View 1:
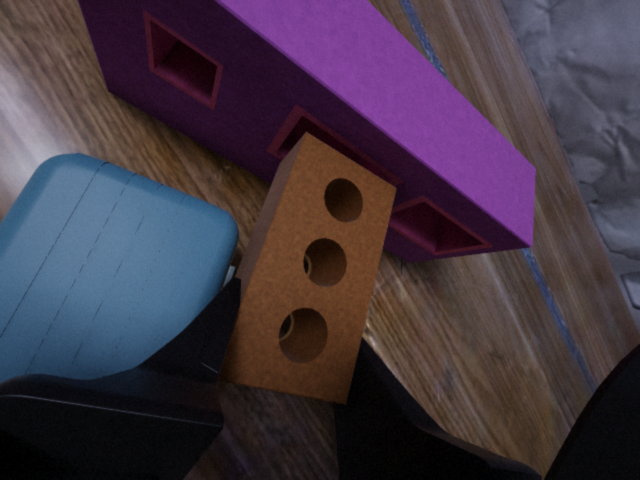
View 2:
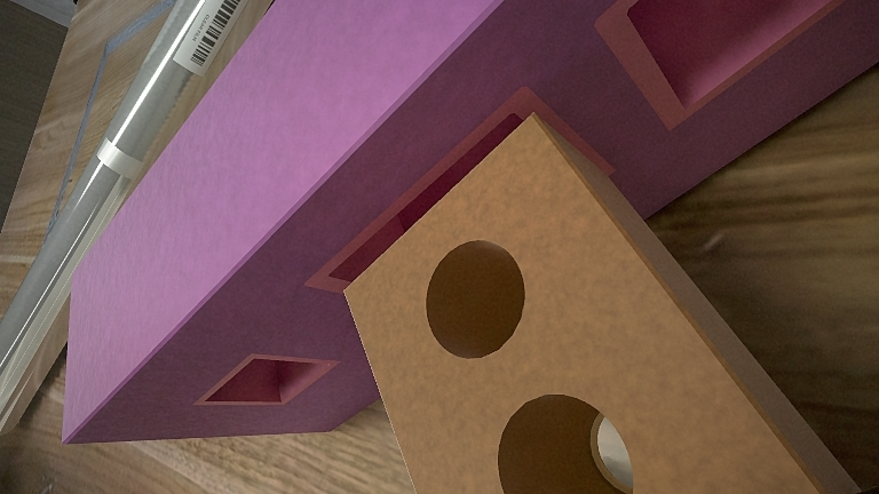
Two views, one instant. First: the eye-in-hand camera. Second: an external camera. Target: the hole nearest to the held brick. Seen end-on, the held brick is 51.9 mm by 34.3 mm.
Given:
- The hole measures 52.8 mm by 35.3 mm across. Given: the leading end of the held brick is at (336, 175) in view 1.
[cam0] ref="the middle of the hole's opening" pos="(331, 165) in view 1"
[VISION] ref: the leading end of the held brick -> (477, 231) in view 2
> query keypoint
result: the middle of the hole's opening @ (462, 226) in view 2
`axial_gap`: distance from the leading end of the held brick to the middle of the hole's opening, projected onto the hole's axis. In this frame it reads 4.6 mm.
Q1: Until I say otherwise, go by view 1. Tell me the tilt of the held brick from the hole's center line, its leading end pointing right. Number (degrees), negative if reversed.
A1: -2
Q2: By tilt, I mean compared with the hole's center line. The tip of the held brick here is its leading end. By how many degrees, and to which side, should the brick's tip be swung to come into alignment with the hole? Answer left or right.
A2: 2 degrees, right
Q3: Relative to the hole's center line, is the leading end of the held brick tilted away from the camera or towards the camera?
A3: Towards
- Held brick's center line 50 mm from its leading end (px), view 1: (307, 267)
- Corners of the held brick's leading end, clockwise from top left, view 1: (306, 130), (397, 187), (357, 205), (279, 163)
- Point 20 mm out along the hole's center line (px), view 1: (319, 197)
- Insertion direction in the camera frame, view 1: [0.31, -0.89, 0.34]
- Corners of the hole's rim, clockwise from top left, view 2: (326, 276), (512, 111), (593, 178), (430, 301)
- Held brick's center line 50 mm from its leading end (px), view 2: (609, 462)
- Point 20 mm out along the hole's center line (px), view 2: (497, 302)
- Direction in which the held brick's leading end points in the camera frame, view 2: [-0.39, -0.76, 0.52]
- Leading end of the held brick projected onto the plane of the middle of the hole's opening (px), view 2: (470, 214)
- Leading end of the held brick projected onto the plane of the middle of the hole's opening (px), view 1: (339, 167)
